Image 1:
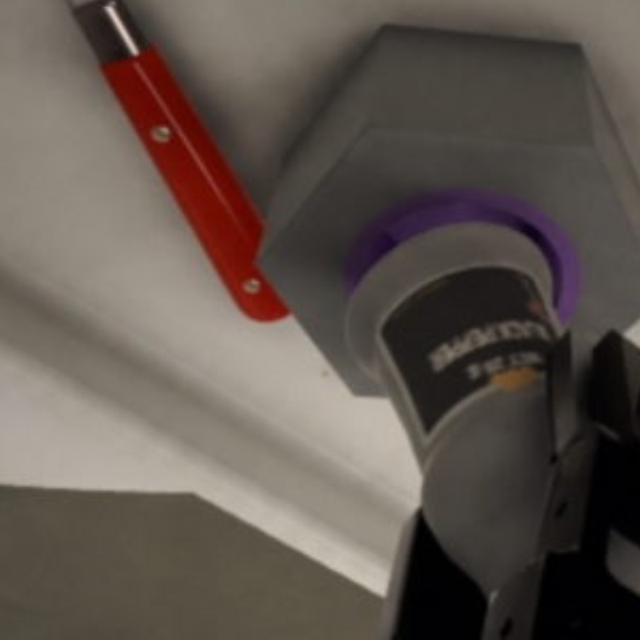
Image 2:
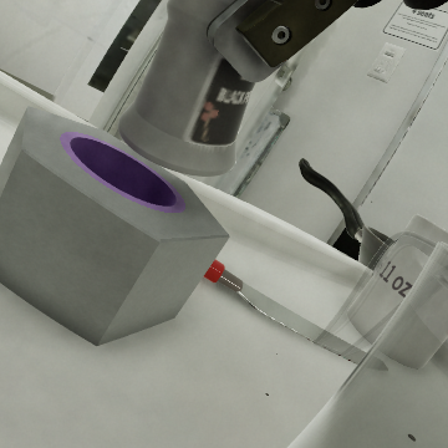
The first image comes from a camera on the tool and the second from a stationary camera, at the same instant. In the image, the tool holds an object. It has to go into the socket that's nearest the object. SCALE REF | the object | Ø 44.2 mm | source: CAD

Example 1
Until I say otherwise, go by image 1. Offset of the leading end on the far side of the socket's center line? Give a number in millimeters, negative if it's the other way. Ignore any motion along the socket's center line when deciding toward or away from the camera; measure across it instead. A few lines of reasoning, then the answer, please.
Image 1: leading end at [449, 304], socket at [463, 283]
Image 2: leading end at [176, 142], socket at [124, 170]
Let g be the gap along the axis, d the offset away from image 1's camera, and s the offset to the right in image 1
s ≈ -3.0 mm
In image 1 it looks 4.4 mm out along the axis: 0.66 g + 0.75 d + 0.01 s = 4.4
In image 2 it looks 18.0 mm out along the axis: 0.96 g + 0.15 d - 0.22 s = 18.0
Solving: g = 19.9 mm, d = -11.6 mm
=> -11.6
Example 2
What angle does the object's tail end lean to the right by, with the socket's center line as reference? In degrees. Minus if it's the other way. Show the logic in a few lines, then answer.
Leading end at [449, 304]
50 mm back along its center line: [535, 493]
If it were straight, that would be at [441, 500]
The difference has a component of 95.0 px to the right
At about 5.76 px/mm, that's 95.0 / 5.76 = 16.5 mm
Its tail end leans asin(16.5 / 50) = 19° that way, so its leading end points to the left
=> +19
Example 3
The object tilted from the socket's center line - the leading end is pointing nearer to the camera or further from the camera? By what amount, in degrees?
Nearer, 1°
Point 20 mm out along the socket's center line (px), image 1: [461, 345]
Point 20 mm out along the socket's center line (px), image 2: [151, 124]
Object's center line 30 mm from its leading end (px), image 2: [206, 65]
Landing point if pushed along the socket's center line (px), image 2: [149, 188]
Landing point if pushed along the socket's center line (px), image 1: [451, 244]
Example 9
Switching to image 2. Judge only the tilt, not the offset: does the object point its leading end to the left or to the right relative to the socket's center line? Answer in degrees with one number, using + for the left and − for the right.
-11
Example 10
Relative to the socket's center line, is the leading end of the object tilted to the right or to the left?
Right
